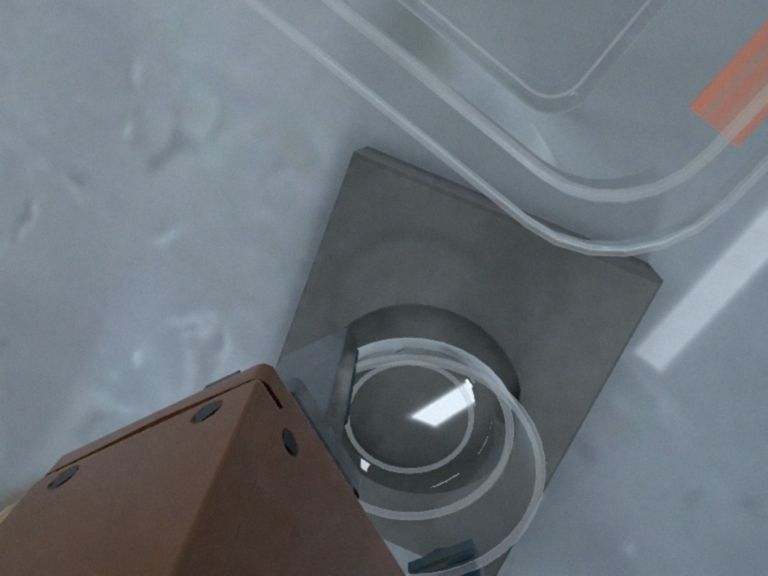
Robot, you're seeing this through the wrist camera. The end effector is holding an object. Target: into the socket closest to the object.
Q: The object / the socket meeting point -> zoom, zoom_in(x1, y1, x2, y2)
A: zoom_in(190, 216, 550, 576)
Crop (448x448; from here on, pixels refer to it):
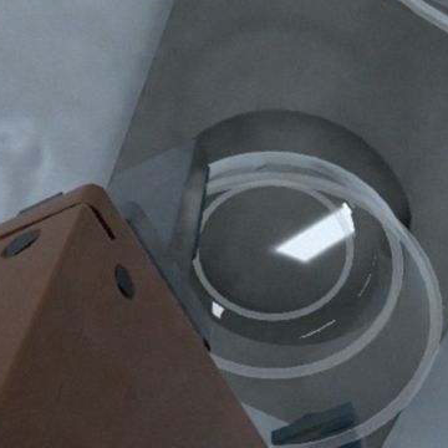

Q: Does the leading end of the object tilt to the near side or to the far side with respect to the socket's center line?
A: Near side

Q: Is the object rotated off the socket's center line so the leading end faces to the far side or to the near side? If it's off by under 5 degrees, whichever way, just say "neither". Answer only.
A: neither

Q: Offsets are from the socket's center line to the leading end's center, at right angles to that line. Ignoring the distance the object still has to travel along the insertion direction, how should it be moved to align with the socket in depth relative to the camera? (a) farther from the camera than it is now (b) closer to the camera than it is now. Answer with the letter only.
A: b

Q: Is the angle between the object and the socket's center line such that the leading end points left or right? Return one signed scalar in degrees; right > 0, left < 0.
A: -8.2

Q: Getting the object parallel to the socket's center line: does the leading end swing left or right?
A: Right
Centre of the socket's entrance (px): (280, 232)
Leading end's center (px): (272, 248)
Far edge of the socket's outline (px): (251, 339)
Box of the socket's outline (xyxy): [155, 109, 413, 345]
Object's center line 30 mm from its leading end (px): (271, 312)
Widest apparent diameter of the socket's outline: 261 px
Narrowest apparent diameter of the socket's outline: 232 px
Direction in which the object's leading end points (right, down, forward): [0.04, -0.35, 0.94]
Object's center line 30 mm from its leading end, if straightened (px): (256, 305)
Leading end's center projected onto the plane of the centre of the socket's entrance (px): (276, 233)
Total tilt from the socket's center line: 8.4 degrees
